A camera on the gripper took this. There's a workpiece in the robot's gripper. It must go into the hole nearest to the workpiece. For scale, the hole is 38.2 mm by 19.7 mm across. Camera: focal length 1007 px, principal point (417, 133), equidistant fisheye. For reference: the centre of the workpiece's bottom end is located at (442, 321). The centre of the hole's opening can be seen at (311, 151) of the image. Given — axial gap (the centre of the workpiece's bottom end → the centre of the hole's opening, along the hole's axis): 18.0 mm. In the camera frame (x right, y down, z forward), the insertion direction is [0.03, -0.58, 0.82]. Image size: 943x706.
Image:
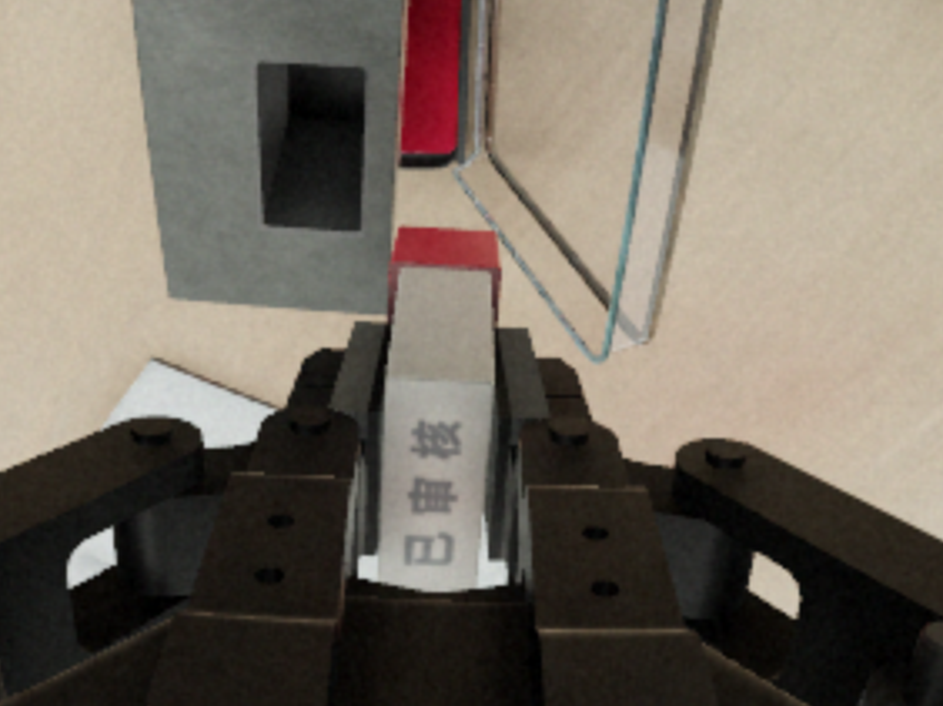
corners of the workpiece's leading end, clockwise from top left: (397, 225), (497, 230), (483, 411), (389, 406)
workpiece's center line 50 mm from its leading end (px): (435, 445)
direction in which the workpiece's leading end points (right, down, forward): [0.04, -0.18, 0.98]
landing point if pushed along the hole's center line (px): (443, 257)
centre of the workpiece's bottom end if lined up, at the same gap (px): (299, 212)
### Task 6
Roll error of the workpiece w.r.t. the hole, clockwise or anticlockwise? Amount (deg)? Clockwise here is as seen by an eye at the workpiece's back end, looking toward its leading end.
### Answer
anticlockwise, 1.2°
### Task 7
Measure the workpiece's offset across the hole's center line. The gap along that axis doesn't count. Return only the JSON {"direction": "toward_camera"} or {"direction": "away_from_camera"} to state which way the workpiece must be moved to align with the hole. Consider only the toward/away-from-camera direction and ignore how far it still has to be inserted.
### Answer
{"direction": "toward_camera"}
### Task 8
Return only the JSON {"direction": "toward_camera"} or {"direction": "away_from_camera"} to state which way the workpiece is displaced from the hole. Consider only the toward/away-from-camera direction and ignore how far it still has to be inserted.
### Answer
{"direction": "away_from_camera"}
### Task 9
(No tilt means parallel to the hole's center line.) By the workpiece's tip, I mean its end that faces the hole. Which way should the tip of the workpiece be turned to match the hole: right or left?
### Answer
Left
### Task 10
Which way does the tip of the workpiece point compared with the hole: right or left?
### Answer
Right
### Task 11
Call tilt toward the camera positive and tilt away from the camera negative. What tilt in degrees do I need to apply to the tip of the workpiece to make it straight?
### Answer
+24.7°
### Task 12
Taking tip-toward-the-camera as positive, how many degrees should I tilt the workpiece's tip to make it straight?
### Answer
24.7 degrees
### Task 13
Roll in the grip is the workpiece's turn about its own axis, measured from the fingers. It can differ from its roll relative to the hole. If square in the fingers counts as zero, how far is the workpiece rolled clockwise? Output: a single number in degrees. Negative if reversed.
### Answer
+0.9
